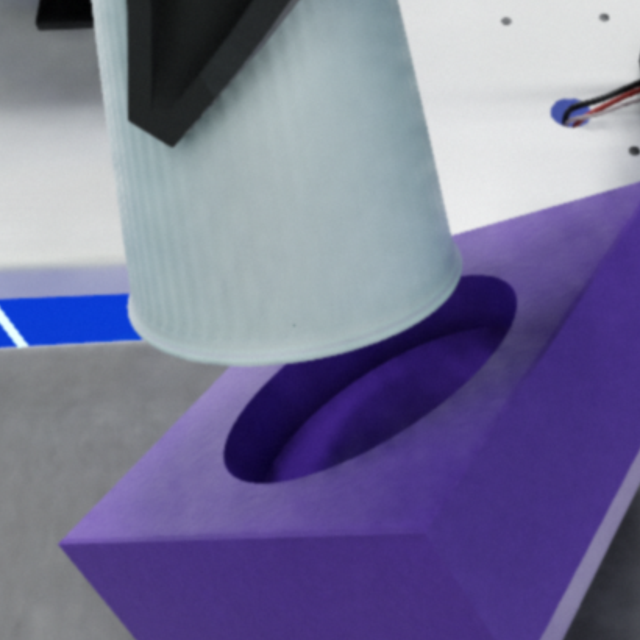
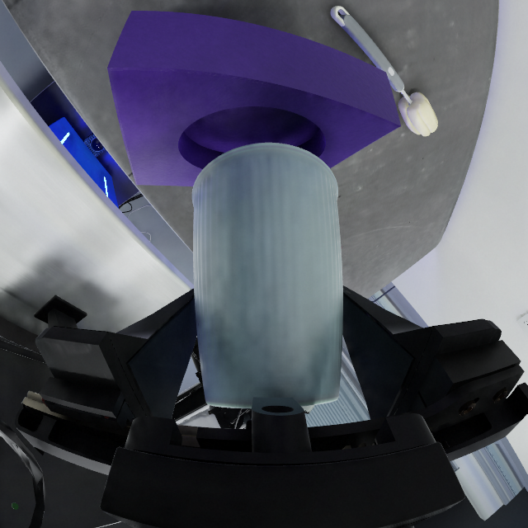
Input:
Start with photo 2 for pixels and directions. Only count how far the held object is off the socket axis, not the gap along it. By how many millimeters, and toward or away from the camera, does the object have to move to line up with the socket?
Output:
1.1 mm away from the camera.

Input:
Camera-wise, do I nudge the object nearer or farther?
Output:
farther

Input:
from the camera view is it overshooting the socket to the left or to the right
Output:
to the right

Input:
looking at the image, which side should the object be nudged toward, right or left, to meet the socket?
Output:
left

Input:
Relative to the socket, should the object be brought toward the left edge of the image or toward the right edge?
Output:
It should be brought toward the left edge.

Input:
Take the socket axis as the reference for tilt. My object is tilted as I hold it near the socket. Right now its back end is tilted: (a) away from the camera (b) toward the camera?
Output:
b

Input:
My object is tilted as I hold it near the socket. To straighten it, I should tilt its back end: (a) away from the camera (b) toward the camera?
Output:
a
